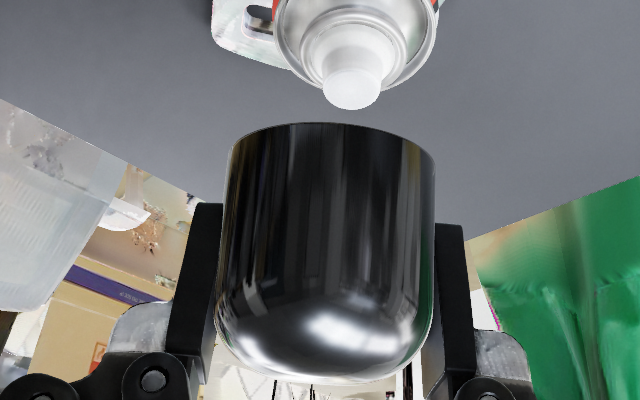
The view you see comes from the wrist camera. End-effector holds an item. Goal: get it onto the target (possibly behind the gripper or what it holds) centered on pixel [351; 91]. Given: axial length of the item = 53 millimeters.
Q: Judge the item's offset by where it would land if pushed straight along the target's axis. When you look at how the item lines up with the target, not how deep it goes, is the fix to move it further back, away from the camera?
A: Yes
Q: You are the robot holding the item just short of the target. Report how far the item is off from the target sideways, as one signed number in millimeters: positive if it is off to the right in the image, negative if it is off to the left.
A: -4.2 mm
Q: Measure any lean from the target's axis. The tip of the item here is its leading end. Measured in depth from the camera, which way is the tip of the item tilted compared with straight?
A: Toward the camera
